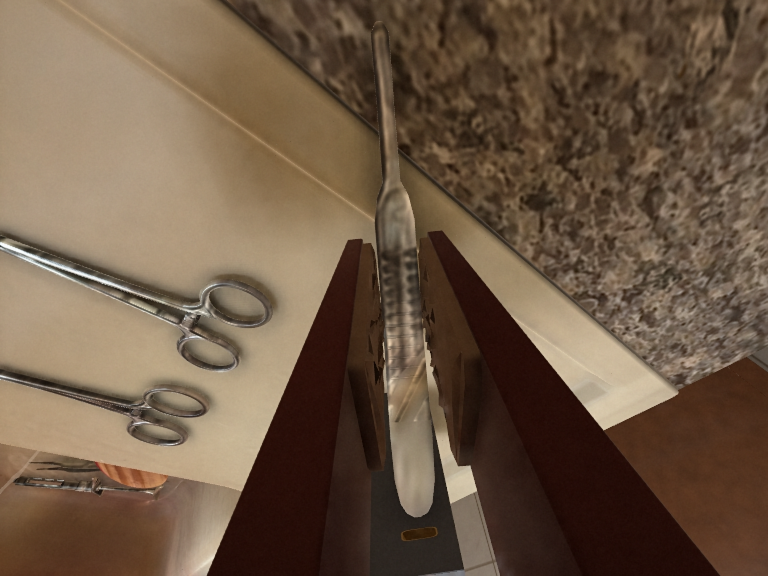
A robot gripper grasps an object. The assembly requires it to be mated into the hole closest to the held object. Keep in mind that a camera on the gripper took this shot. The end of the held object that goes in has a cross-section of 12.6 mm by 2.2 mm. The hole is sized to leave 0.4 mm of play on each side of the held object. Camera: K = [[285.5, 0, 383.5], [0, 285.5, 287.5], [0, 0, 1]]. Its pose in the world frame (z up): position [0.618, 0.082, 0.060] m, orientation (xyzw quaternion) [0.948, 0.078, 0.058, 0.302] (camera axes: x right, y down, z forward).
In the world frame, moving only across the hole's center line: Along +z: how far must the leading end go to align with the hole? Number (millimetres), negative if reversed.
-2
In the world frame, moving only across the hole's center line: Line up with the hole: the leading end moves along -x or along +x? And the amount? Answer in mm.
3 mm -x
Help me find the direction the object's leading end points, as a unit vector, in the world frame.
[0.24, -0.92, 0.31]
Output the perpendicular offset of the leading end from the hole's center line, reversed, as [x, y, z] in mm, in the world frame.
[-2.8, -1.2, -2.2]
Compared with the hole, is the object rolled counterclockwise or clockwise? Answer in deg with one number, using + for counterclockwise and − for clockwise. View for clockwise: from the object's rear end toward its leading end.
-3
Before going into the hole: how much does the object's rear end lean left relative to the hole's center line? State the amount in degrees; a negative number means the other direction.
-6
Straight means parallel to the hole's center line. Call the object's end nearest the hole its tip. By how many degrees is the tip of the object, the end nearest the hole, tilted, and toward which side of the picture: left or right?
6° to the left
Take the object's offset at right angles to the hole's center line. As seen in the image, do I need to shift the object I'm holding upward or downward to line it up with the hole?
upward
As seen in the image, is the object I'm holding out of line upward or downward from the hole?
downward
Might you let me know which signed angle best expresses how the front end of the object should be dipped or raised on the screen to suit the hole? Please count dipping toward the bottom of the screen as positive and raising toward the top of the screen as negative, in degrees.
-18°
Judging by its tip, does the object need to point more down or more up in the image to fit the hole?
up
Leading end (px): (417, 515)
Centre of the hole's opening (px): (419, 533)
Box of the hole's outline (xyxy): [402, 527, 436, 540]
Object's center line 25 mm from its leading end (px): (413, 458)
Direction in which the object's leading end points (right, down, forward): [0.09, 0.95, 0.31]
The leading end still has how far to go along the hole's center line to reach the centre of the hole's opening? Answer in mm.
Can't tell exactly from nearly end-on: roughly 23 to 39 mm. A side view would help.
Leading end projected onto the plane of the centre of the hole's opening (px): (427, 539)
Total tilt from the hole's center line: 19°
